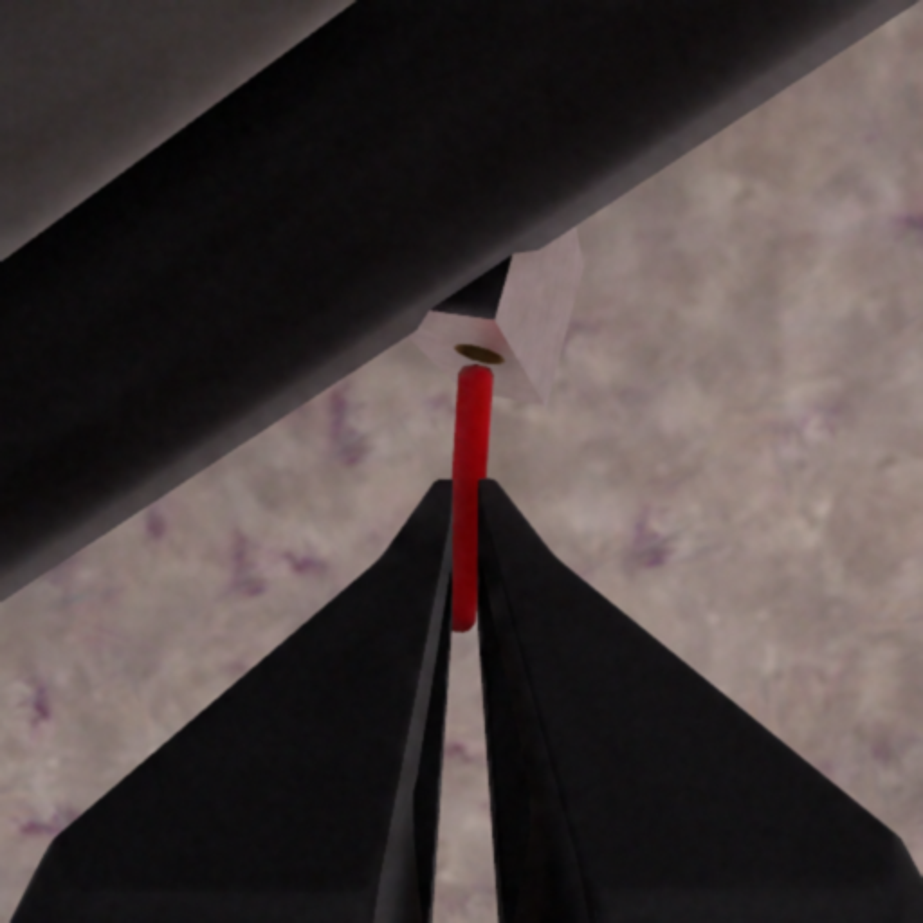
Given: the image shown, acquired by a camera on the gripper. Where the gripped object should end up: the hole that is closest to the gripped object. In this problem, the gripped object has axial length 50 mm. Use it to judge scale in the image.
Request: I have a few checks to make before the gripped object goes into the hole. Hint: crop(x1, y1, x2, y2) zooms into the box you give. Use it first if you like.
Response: crop(310, 250, 590, 530)
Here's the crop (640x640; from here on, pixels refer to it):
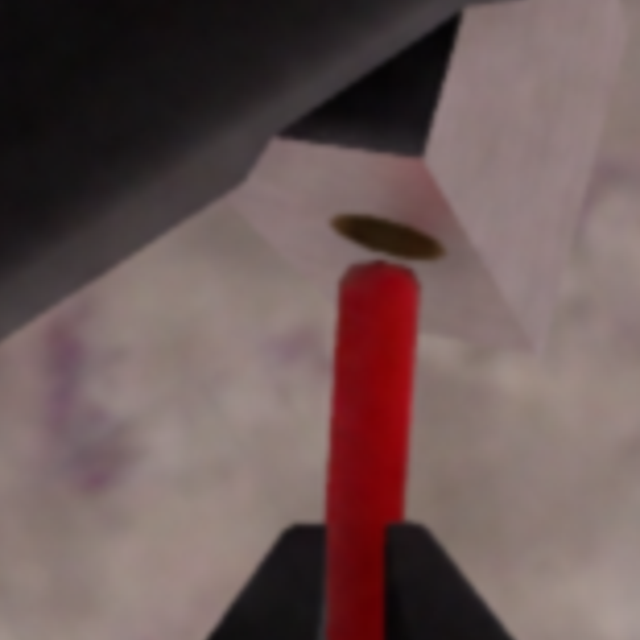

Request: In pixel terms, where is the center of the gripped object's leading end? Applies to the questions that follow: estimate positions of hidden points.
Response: (381, 260)

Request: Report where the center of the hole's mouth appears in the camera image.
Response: (387, 238)

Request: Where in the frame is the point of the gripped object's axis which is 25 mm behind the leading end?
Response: (360, 577)

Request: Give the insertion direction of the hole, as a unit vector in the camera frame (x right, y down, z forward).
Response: [0.27, -0.96, 0.10]

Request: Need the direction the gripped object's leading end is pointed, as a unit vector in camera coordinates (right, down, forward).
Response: [0.06, -0.99, -0.15]

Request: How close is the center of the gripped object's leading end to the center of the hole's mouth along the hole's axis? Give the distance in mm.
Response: 2.6 mm

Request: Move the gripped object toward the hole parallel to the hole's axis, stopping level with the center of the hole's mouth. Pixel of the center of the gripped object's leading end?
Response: (390, 227)

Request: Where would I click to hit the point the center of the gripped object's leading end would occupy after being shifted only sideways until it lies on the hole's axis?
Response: (378, 269)

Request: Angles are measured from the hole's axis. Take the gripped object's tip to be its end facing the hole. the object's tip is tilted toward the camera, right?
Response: yes

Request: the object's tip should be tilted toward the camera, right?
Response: no
